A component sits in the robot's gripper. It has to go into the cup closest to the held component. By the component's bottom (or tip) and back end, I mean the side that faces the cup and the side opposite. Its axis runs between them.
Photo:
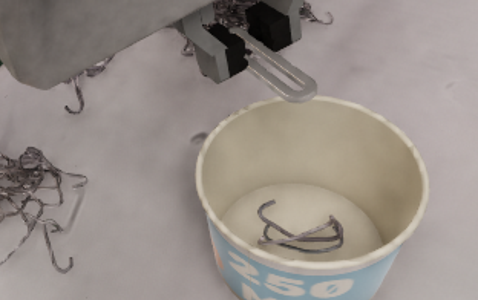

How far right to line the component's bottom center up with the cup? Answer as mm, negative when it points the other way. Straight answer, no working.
21

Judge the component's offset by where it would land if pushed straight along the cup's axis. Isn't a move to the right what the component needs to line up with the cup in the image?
Yes
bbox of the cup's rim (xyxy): [201, 98, 423, 260]
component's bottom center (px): (263, 66)
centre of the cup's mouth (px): (306, 172)
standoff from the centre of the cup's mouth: 42 mm
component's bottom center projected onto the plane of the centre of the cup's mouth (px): (260, 129)

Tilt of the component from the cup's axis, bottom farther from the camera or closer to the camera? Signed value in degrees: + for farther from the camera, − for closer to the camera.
-4

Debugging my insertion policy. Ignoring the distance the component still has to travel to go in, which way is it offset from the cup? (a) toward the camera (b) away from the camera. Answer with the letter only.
b

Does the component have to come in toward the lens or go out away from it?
in

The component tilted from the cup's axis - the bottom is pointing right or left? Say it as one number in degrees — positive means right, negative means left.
7
